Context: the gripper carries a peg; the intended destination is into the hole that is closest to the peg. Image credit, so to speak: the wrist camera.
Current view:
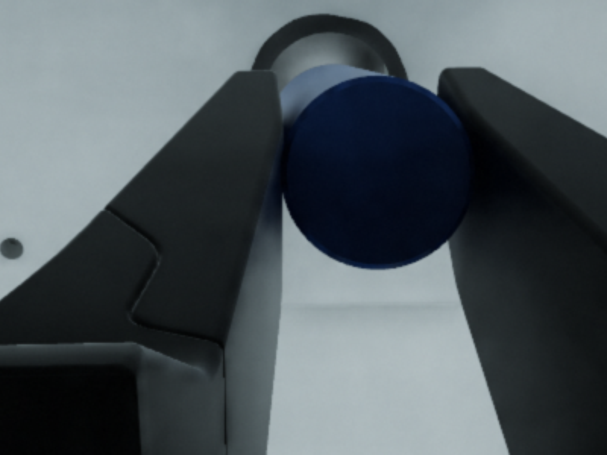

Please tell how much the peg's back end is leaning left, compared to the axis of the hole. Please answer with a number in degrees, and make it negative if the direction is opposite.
-4

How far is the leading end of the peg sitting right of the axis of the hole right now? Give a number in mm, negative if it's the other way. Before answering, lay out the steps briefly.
Leading end at (333, 127), hole at (328, 92)
Gap along the axis ≈ 12.1 mm
Pushed straight in, it lands at (327, 91)
Its miss has a component of 1.0 px left
Scale that way ≈ 7.37 px/mm
Offset = 1.0 / 7.37 = 0.1 mm
Final answer: -0.1

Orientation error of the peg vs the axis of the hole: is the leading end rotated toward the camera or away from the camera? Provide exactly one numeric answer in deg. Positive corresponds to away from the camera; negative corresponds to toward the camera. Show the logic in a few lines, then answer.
Leading end at (333, 127)
50 mm back along its center line: (378, 170)
If it were straight, that would be at (375, 368)
The difference has a component of 175.5 px toward the camera
At about 10.55 px/mm, that's 175.5 / 10.55 = 16.6 mm
Its back end leans asin(16.6 / 50) = 19° that way, so its leading end points away from the camera
Final answer: 19

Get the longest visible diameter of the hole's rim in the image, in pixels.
126 px

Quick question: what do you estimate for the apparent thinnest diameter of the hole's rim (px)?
116 px

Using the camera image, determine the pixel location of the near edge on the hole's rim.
(317, 33)

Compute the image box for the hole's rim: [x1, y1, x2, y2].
[265, 32, 391, 149]

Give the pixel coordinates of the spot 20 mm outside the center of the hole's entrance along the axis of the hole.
(339, 155)

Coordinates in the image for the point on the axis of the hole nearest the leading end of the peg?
(334, 128)

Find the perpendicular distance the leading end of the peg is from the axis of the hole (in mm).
0.2 mm
